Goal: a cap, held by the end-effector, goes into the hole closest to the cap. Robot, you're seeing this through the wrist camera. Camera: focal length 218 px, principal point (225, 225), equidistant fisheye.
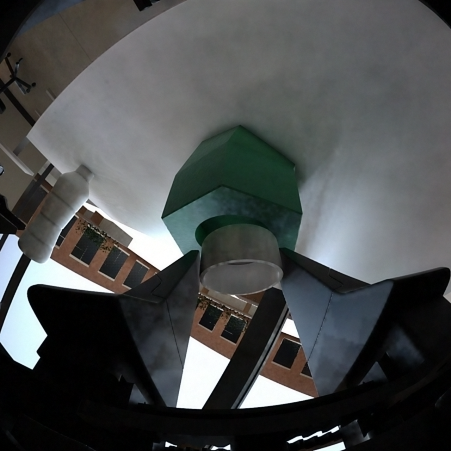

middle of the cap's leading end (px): (239, 245)
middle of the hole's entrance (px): (233, 239)
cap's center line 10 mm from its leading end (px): (240, 262)
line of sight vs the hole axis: 57°
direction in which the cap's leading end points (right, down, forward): [-0.01, -0.78, 0.62]
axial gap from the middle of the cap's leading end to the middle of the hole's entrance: 3.9 mm
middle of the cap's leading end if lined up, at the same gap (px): (232, 246)
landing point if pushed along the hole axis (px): (239, 238)
